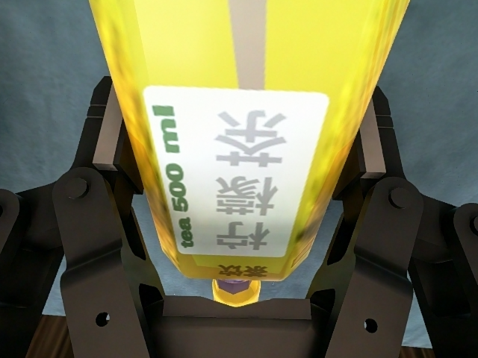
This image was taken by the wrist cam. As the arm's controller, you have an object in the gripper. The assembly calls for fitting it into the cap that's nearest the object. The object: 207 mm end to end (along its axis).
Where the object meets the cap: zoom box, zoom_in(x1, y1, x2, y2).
zoom_in(170, 180, 340, 350)
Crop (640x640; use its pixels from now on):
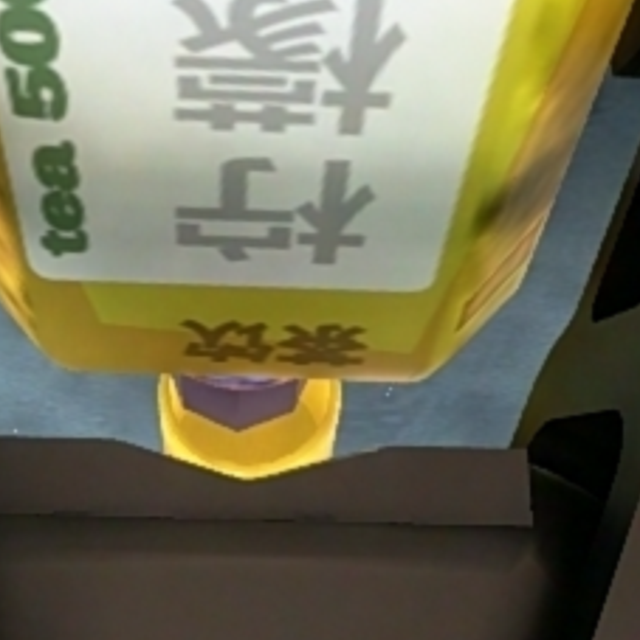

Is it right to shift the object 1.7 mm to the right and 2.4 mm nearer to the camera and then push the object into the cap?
Not yet. Swing the object's rear end 2.4° further from the camera, pivoting on its leading end. Then make that move, and push it straight in.
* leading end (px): (240, 357)
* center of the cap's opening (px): (250, 385)
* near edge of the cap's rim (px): (248, 464)
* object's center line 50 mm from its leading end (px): (248, 179)
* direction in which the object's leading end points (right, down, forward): [-0.03, 0.69, 0.72]
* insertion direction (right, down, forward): [-0.02, 0.72, 0.69]
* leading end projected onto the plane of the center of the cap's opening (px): (239, 370)
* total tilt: 2.5°
